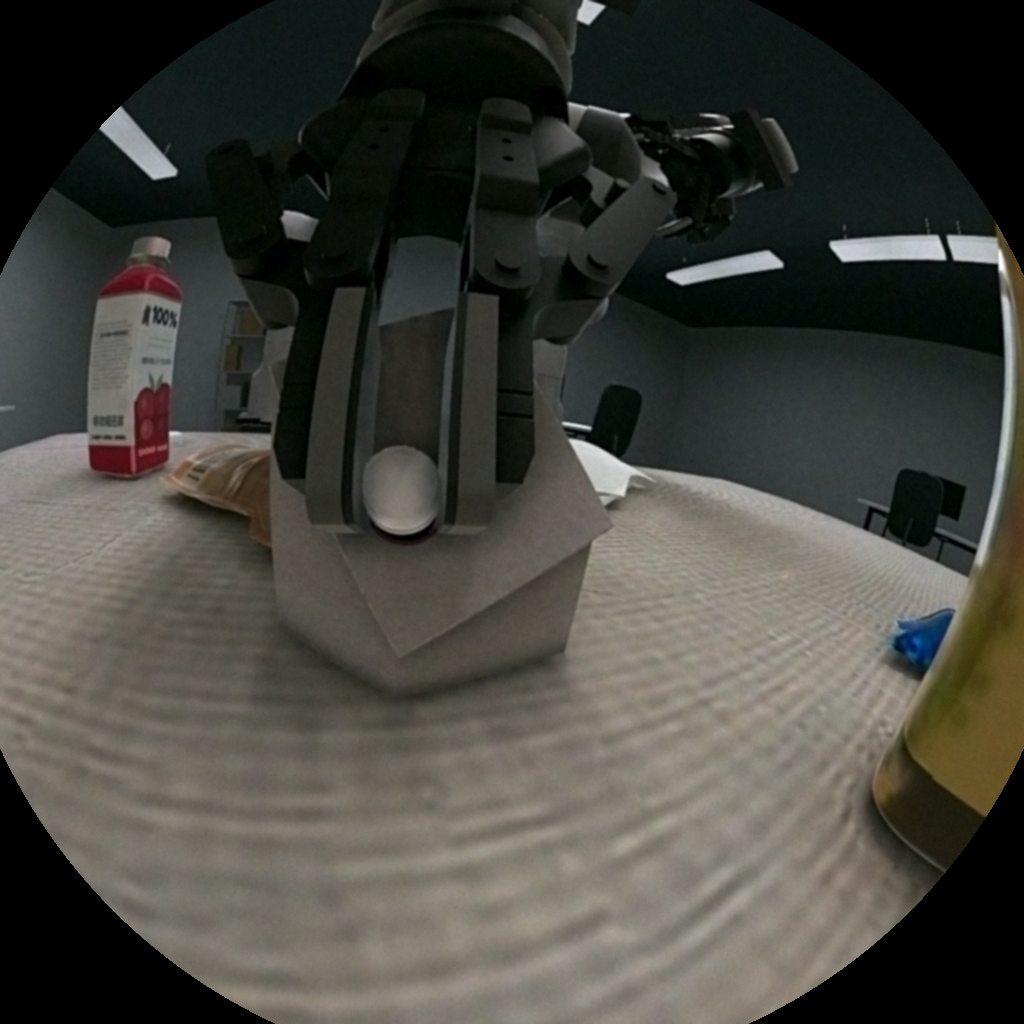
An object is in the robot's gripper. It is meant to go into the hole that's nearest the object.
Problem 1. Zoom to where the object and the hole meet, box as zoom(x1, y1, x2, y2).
zoom(340, 440, 480, 580)
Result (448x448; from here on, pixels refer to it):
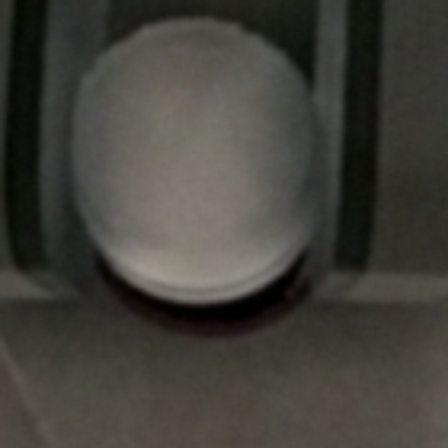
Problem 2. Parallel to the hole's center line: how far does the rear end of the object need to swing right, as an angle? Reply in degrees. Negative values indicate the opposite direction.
+7
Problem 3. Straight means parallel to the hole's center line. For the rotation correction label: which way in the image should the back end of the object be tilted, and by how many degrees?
Right, 7°
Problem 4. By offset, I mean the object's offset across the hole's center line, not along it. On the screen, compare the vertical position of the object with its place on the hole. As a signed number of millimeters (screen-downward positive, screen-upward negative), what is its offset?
+0.6 mm
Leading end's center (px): (199, 180)
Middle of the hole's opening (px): (210, 209)
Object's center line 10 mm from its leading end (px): (193, 134)
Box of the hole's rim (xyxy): [94, 99, 324, 324]
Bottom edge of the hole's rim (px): (204, 326)
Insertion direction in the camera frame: [-0.36, 0.20, 0.91]
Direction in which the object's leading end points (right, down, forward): [-0.24, 0.19, 0.95]
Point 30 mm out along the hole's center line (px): (286, 52)
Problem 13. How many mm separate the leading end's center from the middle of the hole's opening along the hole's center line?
Unclear from nearly end-on: probably 2 to 13 mm. A side view would settle it.
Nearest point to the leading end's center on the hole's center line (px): (228, 172)
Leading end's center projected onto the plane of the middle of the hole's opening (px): (185, 217)
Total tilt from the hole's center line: 7°
